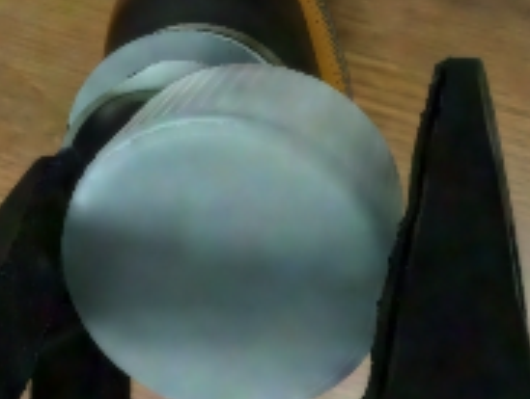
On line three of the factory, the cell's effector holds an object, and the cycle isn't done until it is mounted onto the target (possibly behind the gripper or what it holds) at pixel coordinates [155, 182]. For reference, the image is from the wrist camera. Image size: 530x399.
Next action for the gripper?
Swing the object's tail end 3.3° right and 6.8° up in the image, pivoting on its leading end. Shift the object 11.2 mm left. Then slide it straight on.
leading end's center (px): [254, 207]
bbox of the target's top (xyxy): [55, 81, 258, 279]
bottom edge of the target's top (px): [156, 280]
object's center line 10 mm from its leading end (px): [234, 248]
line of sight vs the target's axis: 19.3°
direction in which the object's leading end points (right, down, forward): [0.24, -0.19, 0.95]
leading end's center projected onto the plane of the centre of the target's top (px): [259, 195]
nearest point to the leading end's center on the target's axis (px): [145, 193]
